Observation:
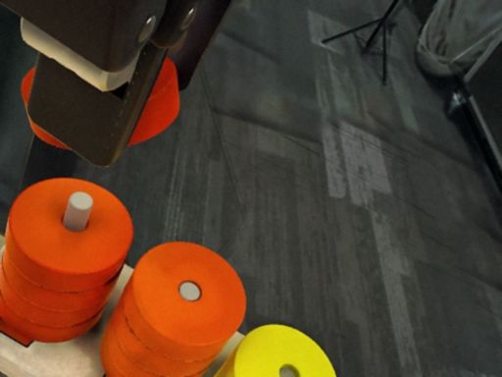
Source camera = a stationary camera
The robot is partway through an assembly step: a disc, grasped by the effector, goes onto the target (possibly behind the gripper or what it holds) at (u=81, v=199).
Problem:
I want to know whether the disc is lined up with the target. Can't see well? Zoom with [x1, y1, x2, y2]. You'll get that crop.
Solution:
[0, 0, 280, 280]
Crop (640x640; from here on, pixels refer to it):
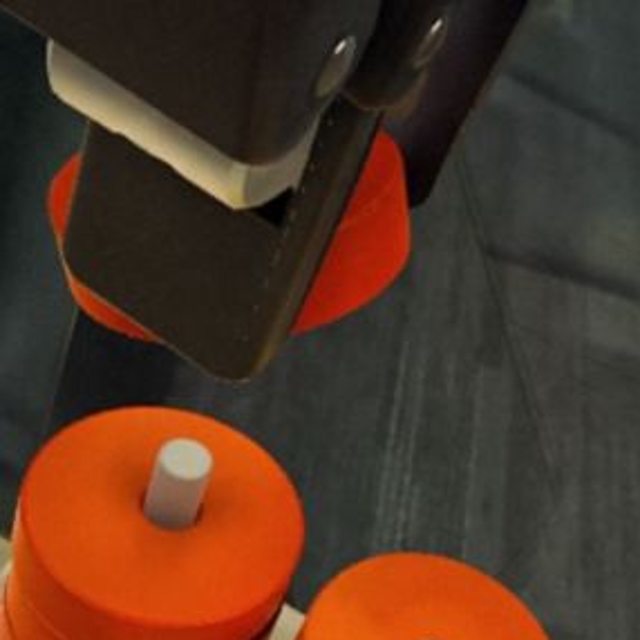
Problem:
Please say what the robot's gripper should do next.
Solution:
Tilt the disc's upper end 24 degrees right and 8 degrees toward the camera, pivoting on its bottom. Shift the disc 1 mm right. Then guide it straight on.
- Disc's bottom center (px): (244, 255)
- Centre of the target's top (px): (186, 457)
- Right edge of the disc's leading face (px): (410, 250)
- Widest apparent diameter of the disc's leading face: 342 px
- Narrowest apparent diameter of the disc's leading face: 163 px
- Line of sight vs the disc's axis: 61 degrees
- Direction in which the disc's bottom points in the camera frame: [0.01, 0.79, 0.61]
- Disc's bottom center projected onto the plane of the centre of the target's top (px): (181, 455)
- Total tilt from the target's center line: 25 degrees
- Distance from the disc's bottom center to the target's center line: 1 mm
